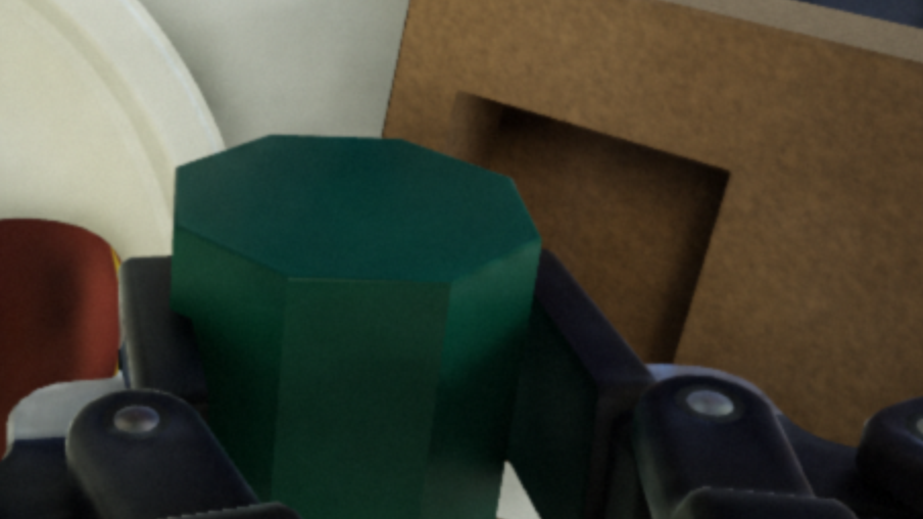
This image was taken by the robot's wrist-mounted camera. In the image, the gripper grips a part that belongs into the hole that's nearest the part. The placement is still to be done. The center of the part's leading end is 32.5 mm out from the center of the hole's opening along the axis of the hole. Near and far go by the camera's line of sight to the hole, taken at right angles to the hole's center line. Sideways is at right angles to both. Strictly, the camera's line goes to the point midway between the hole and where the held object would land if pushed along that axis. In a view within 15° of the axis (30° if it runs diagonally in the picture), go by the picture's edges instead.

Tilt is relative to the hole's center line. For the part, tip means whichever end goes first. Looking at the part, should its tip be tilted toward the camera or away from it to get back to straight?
away
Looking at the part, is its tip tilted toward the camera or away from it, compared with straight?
toward
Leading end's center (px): (435, 309)
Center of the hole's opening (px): (549, 271)
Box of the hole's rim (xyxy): [397, 89, 731, 458]
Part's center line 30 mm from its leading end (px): (269, 395)
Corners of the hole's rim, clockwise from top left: (457, 89), (731, 171), (644, 458), (397, 355)
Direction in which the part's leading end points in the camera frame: [0.71, -0.31, 0.63]
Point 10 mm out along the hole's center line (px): (518, 286)
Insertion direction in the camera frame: [0.61, -0.22, 0.76]
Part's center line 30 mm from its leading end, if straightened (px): (300, 371)
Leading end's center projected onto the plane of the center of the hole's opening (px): (547, 257)
